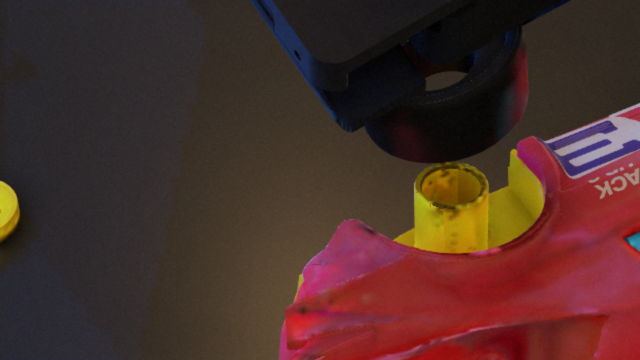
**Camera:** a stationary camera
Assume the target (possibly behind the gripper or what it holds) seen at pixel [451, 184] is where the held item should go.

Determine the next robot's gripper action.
Swing the held item's back end 10° right and 8° away from the camera, pivoting on its leading end. Shift the held item 1.7 mm right and 2.8 mm towards the camera. Then guide it straight on.
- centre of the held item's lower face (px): (445, 101)
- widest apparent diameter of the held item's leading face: 169 px
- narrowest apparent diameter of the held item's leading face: 118 px
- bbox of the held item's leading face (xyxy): [362, 41, 529, 164]
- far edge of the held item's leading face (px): (443, 43)
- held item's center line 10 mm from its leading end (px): (438, 74)
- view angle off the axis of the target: 50°
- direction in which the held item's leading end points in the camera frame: [0.23, 0.66, 0.72]
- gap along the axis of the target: 26.2 mm
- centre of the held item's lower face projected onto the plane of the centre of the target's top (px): (445, 178)
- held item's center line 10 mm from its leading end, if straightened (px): (445, 70)
